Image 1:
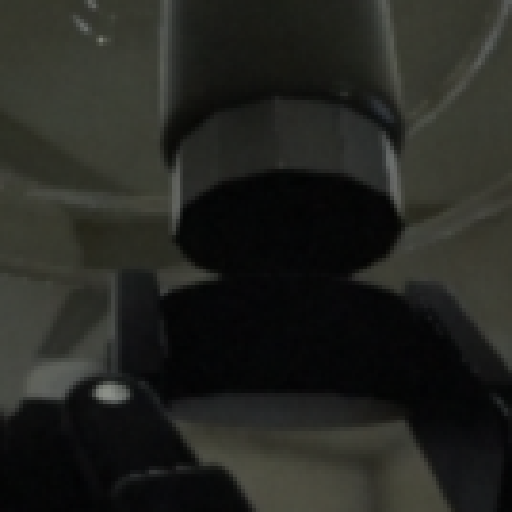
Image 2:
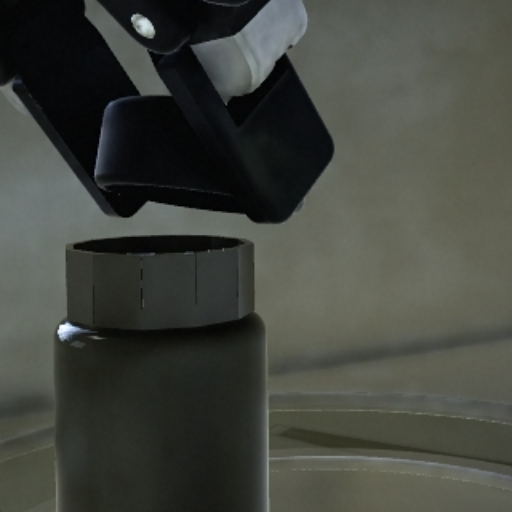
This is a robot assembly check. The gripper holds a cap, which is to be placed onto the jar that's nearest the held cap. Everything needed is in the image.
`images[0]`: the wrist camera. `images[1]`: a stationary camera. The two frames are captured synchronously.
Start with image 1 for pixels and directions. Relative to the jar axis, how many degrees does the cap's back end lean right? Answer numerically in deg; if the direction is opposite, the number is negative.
-1.5

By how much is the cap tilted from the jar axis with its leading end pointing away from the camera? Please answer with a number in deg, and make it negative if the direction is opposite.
-12.4

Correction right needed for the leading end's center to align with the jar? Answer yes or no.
Yes

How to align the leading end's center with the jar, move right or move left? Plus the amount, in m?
0.0021 m right

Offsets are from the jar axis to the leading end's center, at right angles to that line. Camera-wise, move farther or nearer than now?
Nearer

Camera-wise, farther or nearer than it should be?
Farther
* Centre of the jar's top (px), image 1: (287, 233)
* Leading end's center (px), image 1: (278, 306)
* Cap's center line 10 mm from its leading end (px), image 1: (280, 368)
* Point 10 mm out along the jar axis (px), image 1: (290, 289)
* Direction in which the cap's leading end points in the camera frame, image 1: [0.03, -0.91, 0.41]
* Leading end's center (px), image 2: (198, 201)
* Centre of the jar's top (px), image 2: (158, 243)
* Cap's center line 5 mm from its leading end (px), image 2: (201, 176)
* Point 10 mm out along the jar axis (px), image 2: (157, 192)
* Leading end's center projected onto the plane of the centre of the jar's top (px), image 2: (198, 239)
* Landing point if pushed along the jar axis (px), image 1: (276, 264)
